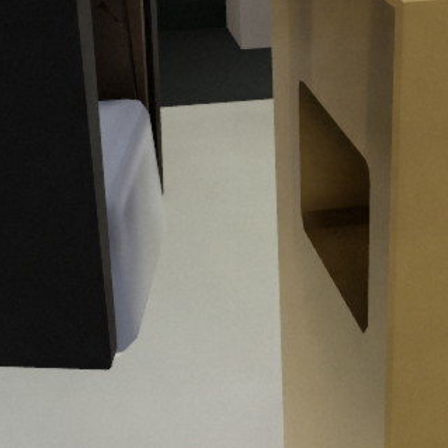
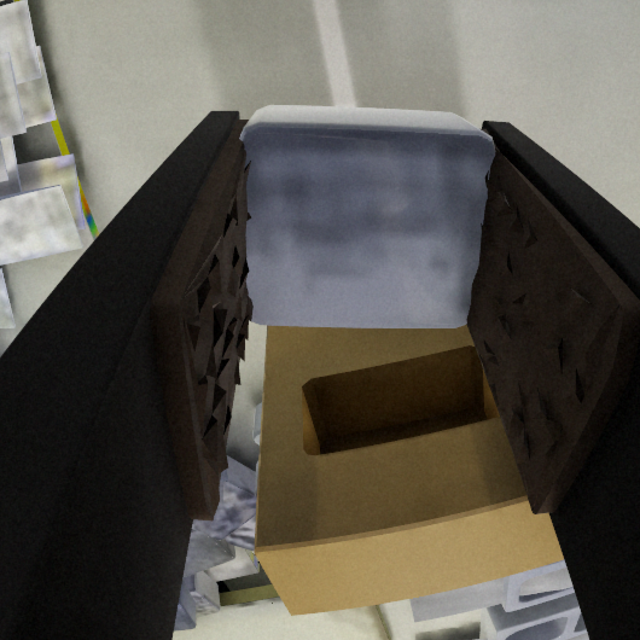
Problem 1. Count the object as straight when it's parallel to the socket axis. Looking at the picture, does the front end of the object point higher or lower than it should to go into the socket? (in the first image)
lower
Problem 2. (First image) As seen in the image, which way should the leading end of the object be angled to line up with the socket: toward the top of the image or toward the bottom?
top
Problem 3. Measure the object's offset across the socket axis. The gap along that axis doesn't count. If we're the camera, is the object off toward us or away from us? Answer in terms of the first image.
toward us
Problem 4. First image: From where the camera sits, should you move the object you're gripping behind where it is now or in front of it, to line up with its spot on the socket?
Behind
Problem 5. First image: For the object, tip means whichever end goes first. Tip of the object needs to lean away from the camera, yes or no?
Yes
